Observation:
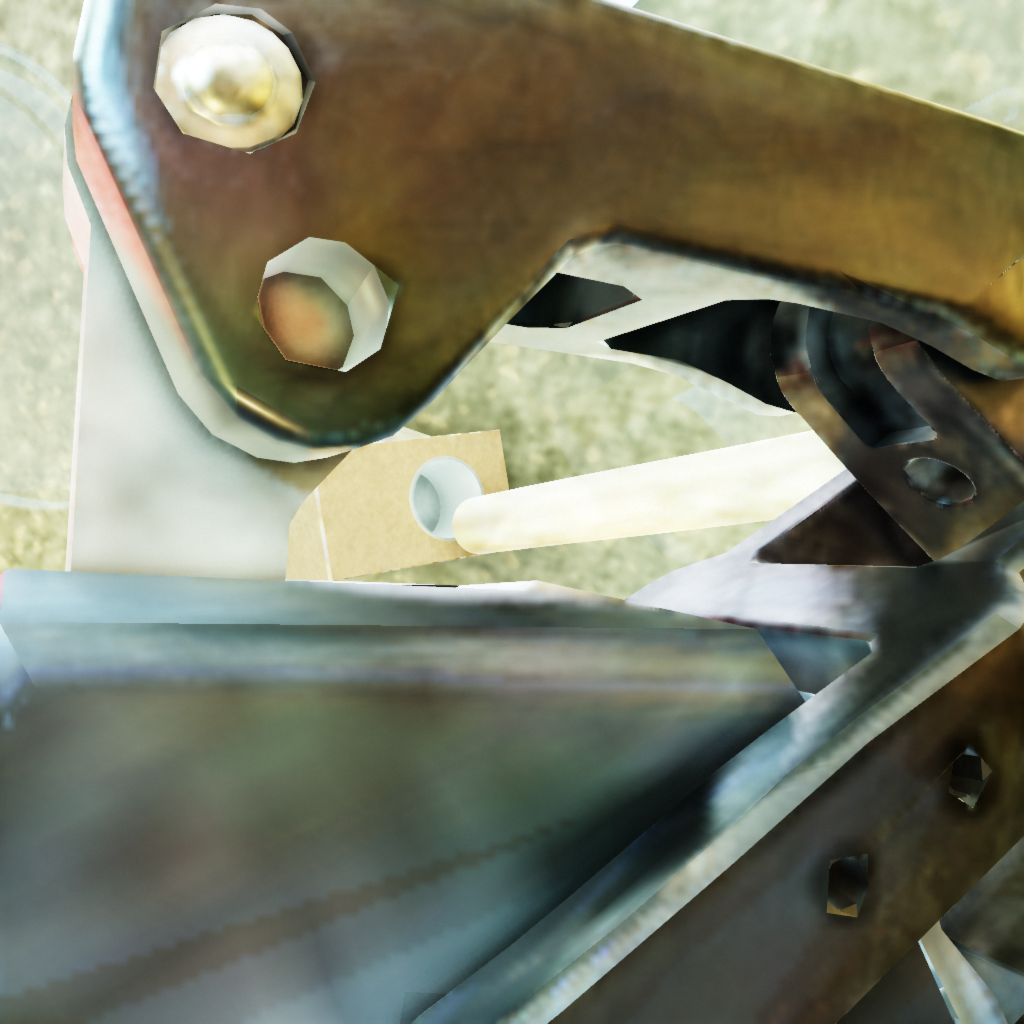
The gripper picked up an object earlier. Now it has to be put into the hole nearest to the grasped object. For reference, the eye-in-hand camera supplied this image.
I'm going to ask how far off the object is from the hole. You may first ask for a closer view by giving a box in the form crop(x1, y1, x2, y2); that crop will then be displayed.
crop(340, 420, 580, 660)
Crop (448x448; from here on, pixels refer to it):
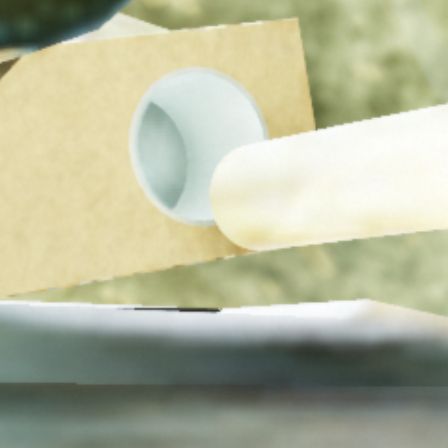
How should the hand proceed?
Move the object 0.0075 m toward the top of the picture and 0.0027 m nearer to the camera. Then push it straight in.
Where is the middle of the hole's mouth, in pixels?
[201, 146]
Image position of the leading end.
[250, 198]
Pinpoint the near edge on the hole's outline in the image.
[135, 158]
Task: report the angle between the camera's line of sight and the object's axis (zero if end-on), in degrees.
30
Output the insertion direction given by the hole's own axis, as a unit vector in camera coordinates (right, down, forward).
[-0.55, 0.09, 0.83]
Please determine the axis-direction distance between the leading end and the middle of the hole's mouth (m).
0.0049
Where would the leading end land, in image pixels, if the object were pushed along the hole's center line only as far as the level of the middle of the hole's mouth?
[230, 201]
